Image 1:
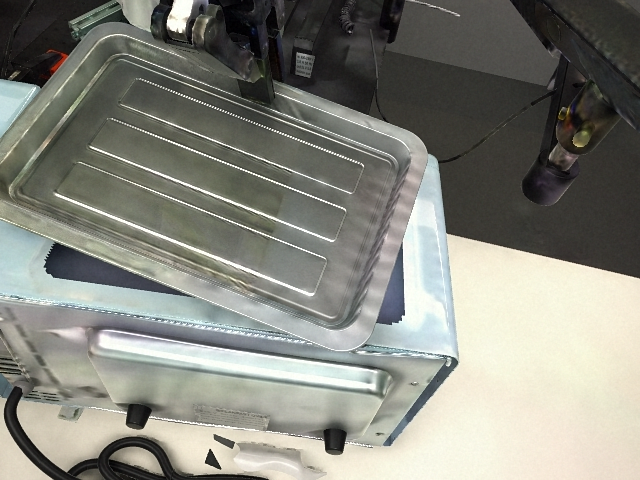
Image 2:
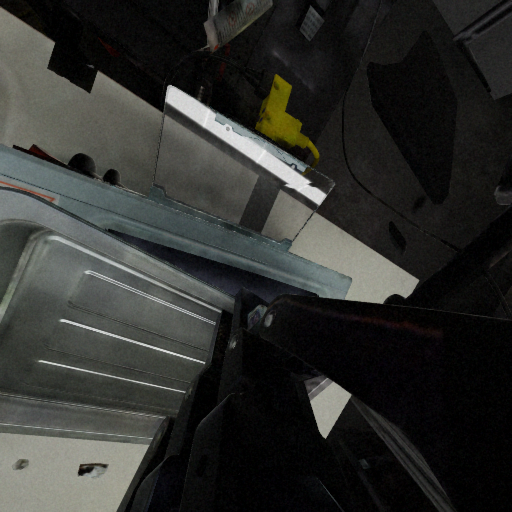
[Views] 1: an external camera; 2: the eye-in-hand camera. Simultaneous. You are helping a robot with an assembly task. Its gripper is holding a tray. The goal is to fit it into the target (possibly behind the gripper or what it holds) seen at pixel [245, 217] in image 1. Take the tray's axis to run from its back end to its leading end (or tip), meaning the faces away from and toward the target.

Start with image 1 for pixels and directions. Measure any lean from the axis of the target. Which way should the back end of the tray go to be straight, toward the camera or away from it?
Away from the camera, by 13°.
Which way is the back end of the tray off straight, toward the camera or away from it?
Toward the camera, by 13°.
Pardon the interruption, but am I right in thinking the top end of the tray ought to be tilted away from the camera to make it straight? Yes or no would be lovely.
Yes
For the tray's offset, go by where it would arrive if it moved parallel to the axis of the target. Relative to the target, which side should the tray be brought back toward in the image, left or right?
Right
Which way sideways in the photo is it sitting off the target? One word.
left
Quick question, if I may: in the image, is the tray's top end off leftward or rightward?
It is off 2° leftward.
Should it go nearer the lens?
No
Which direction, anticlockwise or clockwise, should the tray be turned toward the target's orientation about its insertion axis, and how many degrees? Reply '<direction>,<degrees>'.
anticlockwise,14
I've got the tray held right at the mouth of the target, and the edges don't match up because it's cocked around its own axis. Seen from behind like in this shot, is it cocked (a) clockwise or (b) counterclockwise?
a
